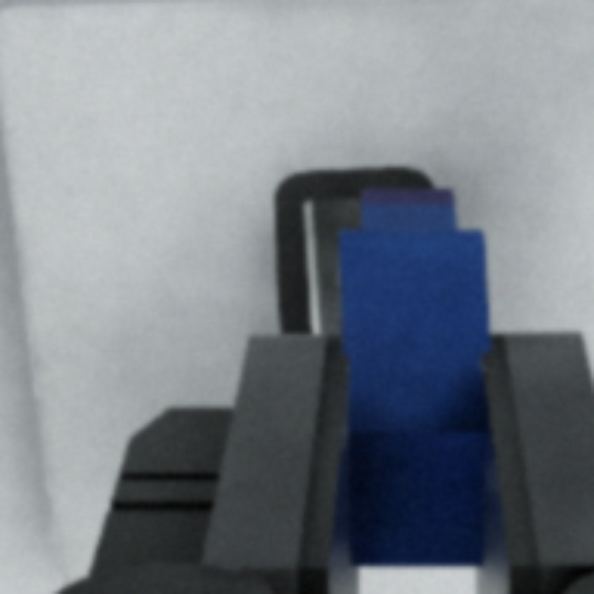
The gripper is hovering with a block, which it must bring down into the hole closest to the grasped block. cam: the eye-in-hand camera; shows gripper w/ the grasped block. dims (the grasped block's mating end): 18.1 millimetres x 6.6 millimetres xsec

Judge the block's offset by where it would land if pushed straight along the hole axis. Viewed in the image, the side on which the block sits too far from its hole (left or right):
Right
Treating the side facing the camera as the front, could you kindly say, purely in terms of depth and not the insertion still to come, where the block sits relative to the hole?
In front of it
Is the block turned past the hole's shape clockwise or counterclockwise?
clockwise
